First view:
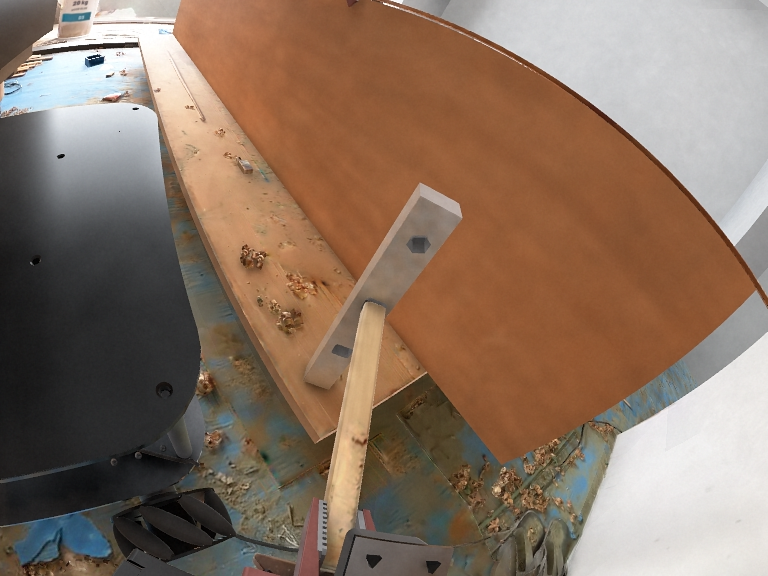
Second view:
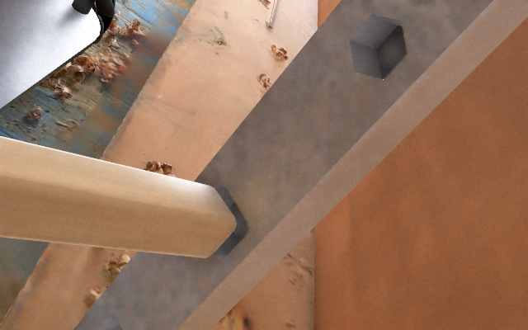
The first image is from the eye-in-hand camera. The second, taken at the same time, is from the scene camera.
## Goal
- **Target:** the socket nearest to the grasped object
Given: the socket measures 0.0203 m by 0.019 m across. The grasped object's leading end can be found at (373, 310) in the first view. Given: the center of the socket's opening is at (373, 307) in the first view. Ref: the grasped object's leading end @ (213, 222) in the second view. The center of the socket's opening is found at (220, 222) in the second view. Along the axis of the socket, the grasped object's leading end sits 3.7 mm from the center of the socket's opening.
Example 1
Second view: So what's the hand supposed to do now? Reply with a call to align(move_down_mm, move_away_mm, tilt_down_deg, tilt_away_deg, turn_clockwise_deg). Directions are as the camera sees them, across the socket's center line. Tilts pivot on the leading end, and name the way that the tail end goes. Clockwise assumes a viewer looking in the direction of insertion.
align(0.3, 0.1, 9, 5, 6)

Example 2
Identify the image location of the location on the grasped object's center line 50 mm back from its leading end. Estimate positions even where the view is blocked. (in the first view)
(366, 347)

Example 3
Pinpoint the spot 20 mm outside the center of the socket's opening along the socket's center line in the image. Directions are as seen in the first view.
(371, 323)

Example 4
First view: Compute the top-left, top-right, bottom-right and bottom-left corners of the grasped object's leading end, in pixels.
(367, 299), (385, 306), (379, 320), (360, 313)

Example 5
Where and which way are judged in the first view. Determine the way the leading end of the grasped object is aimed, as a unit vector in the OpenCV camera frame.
[0.07, -0.53, 0.85]

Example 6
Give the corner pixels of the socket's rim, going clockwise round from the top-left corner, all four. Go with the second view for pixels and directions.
(222, 181), (251, 229), (219, 263), (192, 216)

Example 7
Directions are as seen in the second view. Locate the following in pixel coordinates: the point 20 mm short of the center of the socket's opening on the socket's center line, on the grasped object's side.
(176, 226)

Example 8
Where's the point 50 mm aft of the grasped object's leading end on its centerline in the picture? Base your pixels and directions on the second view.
(94, 202)

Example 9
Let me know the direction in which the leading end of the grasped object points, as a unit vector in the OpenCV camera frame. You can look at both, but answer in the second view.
[0.57, 0.18, 0.80]

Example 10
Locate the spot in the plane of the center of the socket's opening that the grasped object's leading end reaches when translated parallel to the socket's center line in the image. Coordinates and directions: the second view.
(220, 221)

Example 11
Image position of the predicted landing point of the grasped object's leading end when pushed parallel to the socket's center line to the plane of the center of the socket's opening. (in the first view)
(373, 307)
